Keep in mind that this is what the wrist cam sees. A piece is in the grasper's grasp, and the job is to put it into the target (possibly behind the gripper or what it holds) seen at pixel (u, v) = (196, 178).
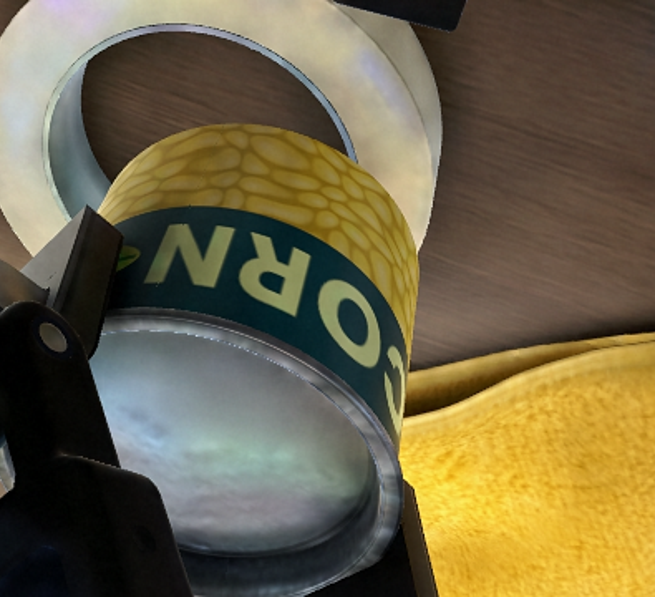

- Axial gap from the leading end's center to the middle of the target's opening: 48.7 mm
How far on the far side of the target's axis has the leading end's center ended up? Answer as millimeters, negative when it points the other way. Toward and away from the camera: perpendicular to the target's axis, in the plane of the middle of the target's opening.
-20.9
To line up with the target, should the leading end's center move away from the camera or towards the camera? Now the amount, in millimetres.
20.9 mm away
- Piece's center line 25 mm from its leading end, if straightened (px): [225, 348]
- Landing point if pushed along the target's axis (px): [297, 139]
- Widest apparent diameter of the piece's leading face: 326 px
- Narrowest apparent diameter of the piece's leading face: 254 px
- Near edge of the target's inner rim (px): [246, 44]
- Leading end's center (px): [254, 265]
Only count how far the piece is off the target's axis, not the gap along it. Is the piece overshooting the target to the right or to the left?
right
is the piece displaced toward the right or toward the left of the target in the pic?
toward the right
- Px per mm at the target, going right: 4.1
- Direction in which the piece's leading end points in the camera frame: [0.22, -0.62, 0.75]
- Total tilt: 1°
